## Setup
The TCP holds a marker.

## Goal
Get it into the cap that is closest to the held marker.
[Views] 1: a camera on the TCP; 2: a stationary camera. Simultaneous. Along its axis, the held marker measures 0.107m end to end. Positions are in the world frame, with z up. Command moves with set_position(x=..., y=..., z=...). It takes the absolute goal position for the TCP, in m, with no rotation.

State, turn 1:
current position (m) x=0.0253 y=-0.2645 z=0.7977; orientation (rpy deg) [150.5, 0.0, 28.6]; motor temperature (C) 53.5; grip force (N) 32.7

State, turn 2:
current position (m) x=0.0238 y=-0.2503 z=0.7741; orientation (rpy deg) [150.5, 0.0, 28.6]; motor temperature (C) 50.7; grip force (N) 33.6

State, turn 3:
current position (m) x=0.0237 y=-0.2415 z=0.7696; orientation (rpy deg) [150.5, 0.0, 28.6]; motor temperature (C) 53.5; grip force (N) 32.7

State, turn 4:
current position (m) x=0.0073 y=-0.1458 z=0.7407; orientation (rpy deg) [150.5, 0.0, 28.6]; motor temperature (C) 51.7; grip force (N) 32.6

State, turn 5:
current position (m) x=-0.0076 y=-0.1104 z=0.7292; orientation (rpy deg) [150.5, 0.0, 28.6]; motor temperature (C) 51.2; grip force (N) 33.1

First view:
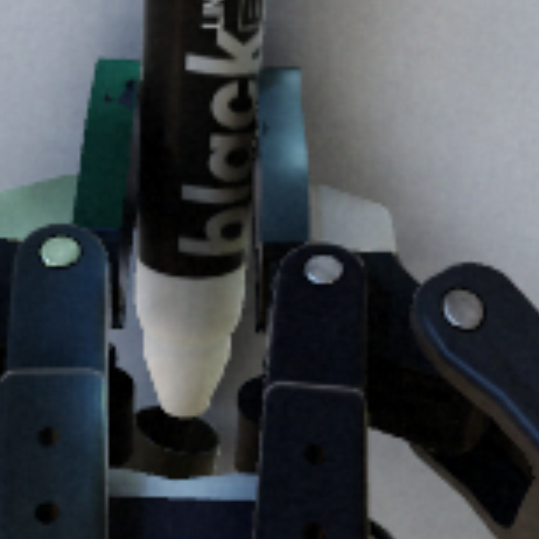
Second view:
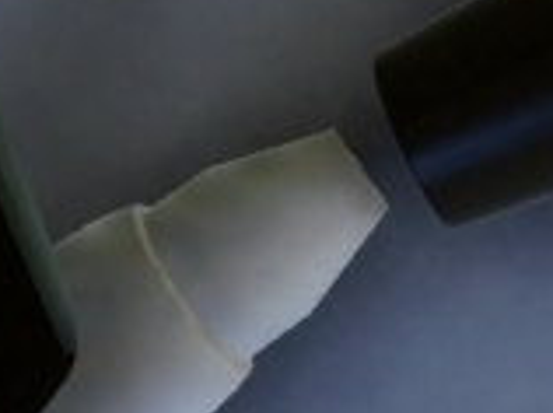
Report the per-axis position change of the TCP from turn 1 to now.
x=-0.0329 y=0.1541 z=-0.0685
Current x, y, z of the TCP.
x=-0.0076 y=-0.1104 z=0.7292
